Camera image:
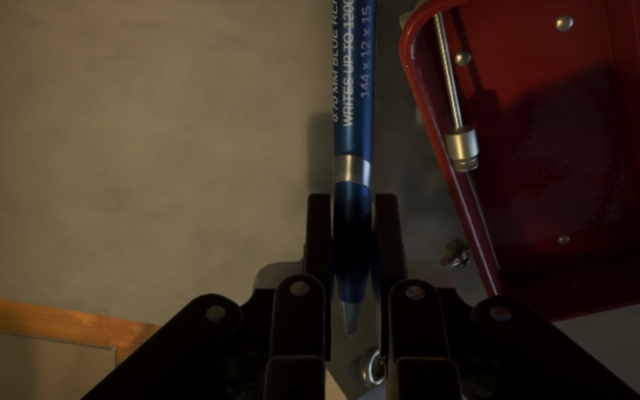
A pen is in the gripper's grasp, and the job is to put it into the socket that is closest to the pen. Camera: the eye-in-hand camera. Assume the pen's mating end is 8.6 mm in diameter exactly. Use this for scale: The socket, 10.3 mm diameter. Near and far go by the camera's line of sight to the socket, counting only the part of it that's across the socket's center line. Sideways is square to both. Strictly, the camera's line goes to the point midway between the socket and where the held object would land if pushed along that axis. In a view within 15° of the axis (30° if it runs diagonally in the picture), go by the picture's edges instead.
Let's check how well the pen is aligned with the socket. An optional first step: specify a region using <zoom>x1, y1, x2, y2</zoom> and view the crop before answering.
<zoom>200, 190, 410, 400</zoom>
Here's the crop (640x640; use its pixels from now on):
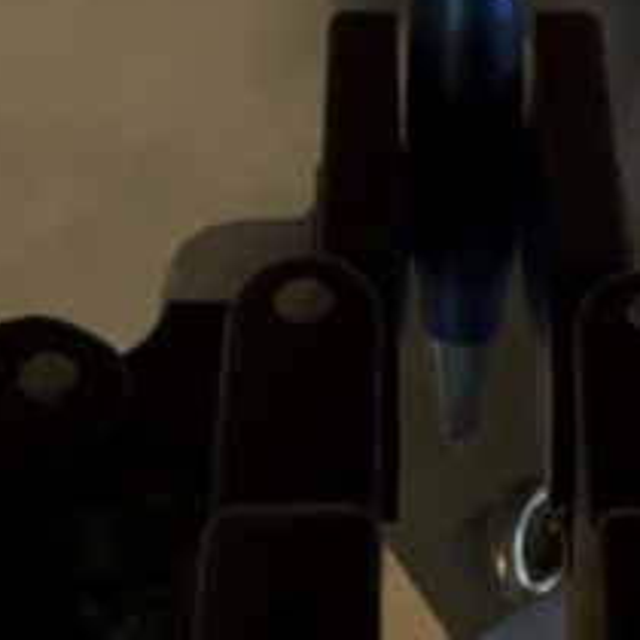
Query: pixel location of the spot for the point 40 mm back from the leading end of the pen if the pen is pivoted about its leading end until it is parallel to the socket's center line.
(279, 161)
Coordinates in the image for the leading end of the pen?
(460, 440)
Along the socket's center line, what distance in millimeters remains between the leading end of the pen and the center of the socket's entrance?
7.8 mm
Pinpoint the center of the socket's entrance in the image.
(494, 540)
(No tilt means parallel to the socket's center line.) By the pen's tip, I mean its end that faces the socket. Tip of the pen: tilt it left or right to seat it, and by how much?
Right by 26°
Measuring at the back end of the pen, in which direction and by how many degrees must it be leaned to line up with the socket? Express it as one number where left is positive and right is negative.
+26°
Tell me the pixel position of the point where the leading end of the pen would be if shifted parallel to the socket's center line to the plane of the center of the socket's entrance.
(491, 488)
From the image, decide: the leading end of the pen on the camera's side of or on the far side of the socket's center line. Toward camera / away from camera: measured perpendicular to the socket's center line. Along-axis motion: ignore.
far side
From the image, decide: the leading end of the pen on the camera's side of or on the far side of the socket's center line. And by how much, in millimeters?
far side, 6.4 mm
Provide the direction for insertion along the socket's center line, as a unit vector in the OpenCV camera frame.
[0.44, 0.75, 0.50]
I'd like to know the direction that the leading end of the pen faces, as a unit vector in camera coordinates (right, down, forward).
[0.01, 0.89, 0.45]
